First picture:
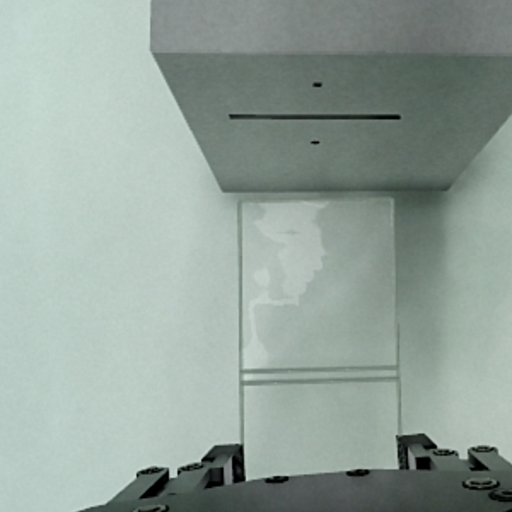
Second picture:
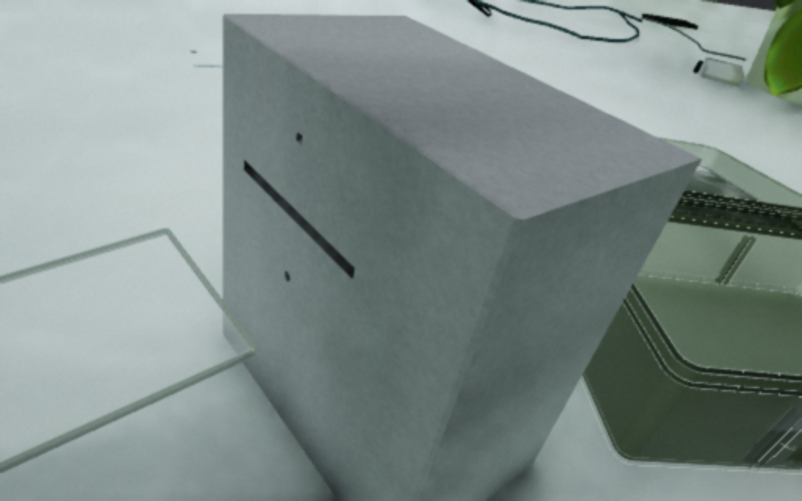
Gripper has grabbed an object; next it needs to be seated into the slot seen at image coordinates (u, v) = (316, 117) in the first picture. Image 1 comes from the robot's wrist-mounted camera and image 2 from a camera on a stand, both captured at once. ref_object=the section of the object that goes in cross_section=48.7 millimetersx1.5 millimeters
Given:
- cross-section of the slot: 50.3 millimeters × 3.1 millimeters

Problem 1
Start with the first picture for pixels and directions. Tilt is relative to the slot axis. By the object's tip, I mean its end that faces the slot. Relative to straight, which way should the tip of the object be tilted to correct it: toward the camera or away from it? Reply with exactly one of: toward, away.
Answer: away

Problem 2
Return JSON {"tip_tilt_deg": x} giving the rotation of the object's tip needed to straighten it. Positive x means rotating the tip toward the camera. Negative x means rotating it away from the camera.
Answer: {"tip_tilt_deg": -5}

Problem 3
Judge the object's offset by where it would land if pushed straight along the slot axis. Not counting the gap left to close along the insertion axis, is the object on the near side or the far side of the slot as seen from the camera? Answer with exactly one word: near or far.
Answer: far

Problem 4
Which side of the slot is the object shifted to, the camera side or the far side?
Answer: The far side, 14.0 mm.
